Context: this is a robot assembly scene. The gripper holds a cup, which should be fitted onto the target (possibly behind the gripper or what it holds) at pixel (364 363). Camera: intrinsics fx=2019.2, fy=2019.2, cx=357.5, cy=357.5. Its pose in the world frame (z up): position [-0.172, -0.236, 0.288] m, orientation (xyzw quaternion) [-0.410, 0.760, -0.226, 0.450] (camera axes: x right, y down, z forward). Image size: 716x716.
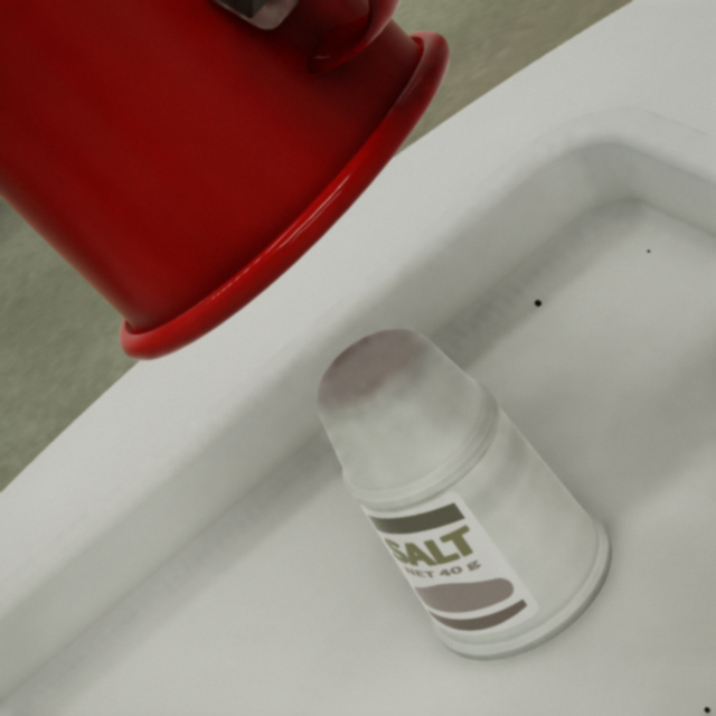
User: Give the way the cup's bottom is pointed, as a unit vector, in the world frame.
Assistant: [-0.22, -0.18, -0.96]

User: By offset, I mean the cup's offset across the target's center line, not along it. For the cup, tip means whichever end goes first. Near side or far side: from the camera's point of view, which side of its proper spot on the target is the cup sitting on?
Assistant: Far side

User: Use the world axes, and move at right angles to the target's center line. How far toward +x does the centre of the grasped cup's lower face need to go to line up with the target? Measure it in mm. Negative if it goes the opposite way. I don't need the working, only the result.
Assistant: -10.5

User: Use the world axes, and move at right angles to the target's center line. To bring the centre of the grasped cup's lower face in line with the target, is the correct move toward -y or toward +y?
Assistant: +y

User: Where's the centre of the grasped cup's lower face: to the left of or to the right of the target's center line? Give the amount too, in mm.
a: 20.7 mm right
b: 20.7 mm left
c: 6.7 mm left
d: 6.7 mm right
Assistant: d

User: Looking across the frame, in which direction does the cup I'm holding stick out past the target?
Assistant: To the right.

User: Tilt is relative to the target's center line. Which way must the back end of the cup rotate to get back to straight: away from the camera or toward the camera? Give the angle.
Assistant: Toward the camera, 13°

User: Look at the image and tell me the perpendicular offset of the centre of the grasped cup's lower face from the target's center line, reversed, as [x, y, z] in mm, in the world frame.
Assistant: [-10.5, 6.5, 0.0]

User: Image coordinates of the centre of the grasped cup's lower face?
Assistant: x=292, y=203

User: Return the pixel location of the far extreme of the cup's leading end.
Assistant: x=273, y=165

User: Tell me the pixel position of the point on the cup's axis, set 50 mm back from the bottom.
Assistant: x=118, y=29

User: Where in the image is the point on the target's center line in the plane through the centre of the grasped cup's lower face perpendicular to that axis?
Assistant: x=277, y=239

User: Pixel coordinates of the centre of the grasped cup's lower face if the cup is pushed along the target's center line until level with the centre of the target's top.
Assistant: x=376, y=326
